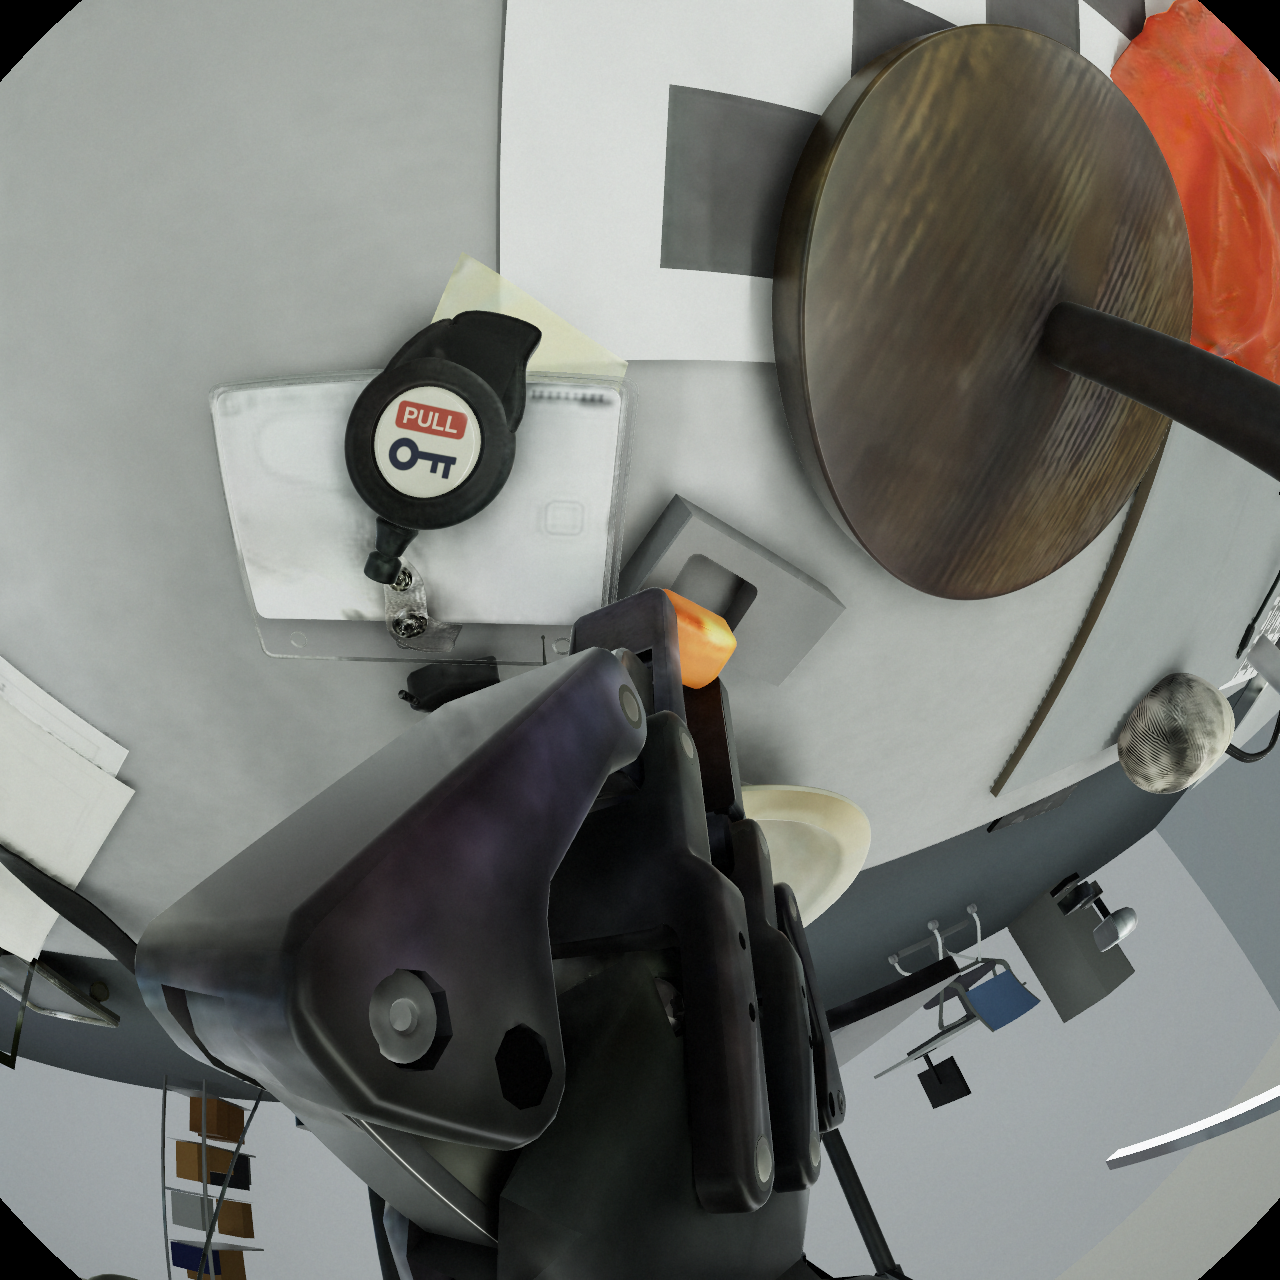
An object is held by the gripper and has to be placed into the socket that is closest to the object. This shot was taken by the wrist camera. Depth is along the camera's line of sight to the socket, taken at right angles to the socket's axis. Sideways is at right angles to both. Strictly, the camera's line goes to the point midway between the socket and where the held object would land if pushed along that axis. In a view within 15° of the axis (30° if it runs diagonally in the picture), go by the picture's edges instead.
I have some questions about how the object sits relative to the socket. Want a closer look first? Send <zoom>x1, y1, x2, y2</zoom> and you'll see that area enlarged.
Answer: <zoom>500, 470, 820, 790</zoom>
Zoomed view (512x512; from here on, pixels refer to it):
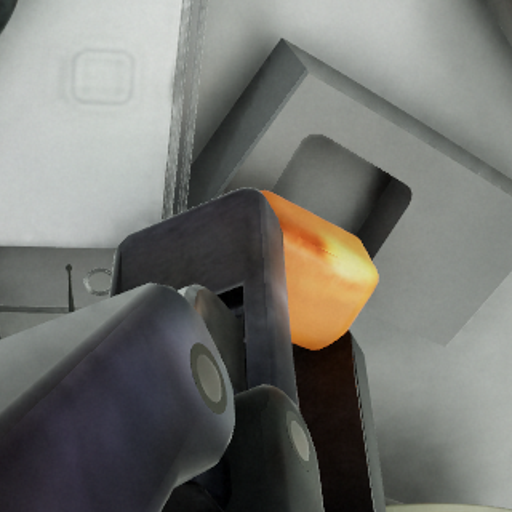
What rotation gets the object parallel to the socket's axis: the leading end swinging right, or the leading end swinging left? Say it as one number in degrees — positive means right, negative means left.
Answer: 0
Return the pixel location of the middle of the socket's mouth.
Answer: x=336, y=207
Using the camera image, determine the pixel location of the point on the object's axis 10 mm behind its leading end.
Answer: x=304, y=290
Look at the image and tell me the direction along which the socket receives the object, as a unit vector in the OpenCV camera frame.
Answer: [-0.25, -0.59, 0.77]
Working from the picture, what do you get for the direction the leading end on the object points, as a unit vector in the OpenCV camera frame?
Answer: [-0.25, -0.59, 0.77]
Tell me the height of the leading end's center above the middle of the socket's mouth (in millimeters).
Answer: 4.8 mm
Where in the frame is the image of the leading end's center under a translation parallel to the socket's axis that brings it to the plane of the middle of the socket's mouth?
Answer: x=273, y=231
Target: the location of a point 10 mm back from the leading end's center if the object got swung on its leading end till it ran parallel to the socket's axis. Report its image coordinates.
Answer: x=304, y=290
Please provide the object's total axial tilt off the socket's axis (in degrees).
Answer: 0 degrees
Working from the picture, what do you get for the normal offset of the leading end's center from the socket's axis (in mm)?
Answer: 10.3 mm
